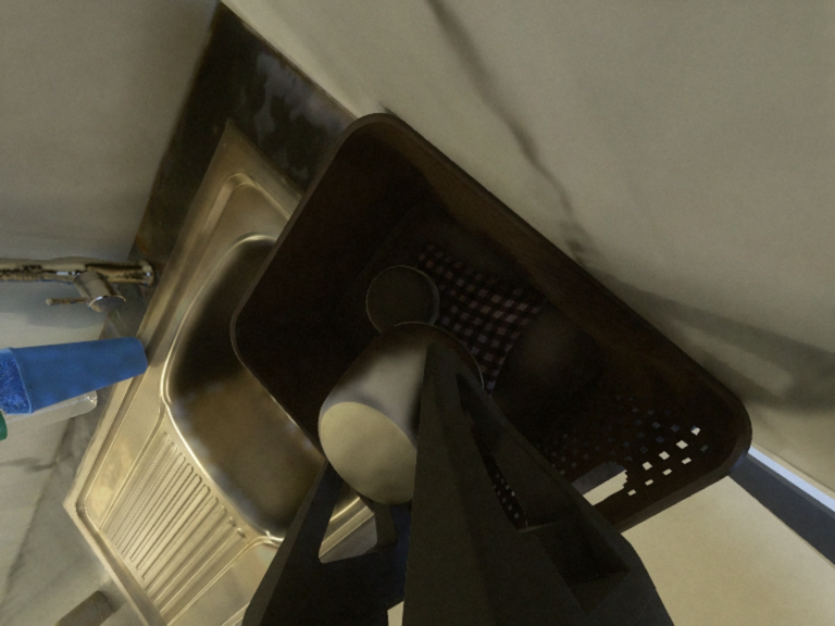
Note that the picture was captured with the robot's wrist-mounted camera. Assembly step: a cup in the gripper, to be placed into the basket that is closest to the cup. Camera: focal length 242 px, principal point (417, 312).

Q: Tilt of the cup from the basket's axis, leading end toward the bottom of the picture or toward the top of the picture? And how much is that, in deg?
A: Up, 9 deg
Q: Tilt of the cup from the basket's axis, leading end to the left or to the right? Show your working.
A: Leading end at (422, 378)
50 mm back along its center line: (370, 449)
If it were straight, that would be at (382, 434)
The difference has a component of 13.8 px to the left
At about 2.62 px/mm, that's 13.8 / 2.62 = 5.3 mm
Its tail end leans asin(5.3 / 50) = 6° that way, so its leading end points to the right
Answer: Right
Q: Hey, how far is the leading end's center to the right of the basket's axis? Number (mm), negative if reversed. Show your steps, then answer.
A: Leading end at (422, 378), basket at (420, 372)
Gap along the axis ≈ 6.0 mm
Pushed straight in, it lands at (425, 374)
Its miss has a component of 4.9 px to the right
Scale that way ≈ 1.71 px/mm
Offset = 4.9 / 1.71 = 2.9 mm
Answer: 2.9
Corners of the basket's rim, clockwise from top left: (367, 101), (774, 439), (465, 601), (229, 336)
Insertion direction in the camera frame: [0.29, -0.13, 0.95]
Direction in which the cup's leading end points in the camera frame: [0.39, -0.28, 0.88]
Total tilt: 11 deg
